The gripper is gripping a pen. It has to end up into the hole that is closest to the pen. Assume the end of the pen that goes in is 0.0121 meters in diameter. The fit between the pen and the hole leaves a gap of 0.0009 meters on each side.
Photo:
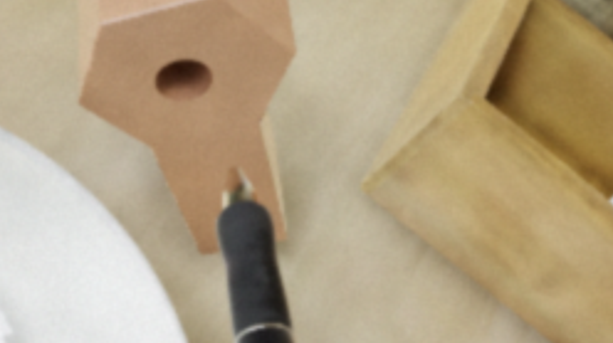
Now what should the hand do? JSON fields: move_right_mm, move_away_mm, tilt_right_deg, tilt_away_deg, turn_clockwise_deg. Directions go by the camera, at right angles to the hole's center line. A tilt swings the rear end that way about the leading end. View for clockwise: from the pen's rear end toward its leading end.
{"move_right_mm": -9.7, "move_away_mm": 2.1, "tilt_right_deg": -2, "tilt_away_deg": 7, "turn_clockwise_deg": 0}
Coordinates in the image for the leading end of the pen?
(234, 170)
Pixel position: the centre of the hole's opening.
(183, 80)
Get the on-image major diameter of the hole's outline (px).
58
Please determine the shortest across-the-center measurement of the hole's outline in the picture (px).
41
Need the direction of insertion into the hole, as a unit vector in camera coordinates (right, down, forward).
[-0.01, -0.86, 0.51]
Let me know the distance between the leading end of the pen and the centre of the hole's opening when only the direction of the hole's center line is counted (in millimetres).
31
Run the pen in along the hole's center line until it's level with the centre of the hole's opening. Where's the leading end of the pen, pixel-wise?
(223, 69)
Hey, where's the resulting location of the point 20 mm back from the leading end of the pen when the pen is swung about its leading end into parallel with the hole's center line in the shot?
(242, 245)
